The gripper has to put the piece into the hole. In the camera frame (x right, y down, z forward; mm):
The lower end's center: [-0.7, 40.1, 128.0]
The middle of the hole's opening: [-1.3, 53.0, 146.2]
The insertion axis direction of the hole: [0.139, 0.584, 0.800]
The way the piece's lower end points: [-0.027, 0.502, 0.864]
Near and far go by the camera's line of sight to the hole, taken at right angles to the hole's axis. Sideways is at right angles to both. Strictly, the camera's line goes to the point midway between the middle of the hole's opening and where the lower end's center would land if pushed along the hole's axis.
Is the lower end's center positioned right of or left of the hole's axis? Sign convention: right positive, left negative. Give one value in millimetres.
+3.1
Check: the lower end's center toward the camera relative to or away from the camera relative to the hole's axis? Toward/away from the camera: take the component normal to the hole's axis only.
Toward
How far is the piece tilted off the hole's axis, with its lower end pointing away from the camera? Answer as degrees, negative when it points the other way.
+10
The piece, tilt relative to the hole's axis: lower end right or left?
Left
